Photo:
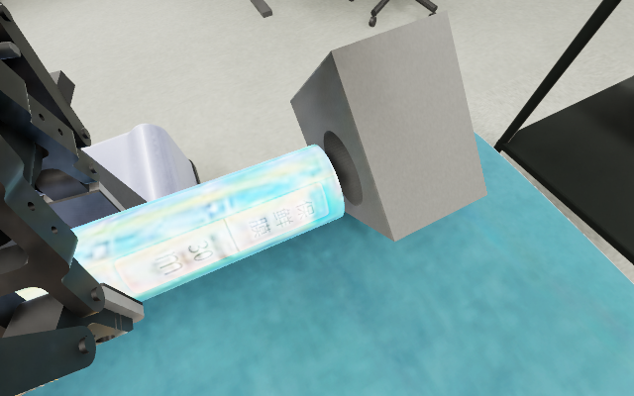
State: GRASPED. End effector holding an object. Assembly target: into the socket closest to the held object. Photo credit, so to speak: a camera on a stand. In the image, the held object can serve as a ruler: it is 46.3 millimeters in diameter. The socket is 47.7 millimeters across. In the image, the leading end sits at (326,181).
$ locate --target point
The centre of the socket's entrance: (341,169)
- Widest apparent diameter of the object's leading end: 77 px
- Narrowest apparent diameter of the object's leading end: 22 px
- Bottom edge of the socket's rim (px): (357,206)
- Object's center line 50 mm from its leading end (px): (246,212)
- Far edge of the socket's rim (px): (332,174)
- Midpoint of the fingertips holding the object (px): (113,268)
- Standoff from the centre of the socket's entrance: 9.9 mm
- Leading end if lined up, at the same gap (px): (326,176)
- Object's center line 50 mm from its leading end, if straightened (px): (248,215)
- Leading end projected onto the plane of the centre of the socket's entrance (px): (341,174)
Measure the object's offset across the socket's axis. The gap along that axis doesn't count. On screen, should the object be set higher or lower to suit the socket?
higher
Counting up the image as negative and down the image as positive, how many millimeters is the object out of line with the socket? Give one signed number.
+2.8 mm
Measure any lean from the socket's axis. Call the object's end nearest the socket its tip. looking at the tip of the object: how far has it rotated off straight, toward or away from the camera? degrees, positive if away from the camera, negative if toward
+3.5°
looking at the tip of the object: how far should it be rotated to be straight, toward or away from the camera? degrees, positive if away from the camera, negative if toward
-3.5°
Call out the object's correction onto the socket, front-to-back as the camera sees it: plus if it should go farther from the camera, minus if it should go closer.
-5.1 mm
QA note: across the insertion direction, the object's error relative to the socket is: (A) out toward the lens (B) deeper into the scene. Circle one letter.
B
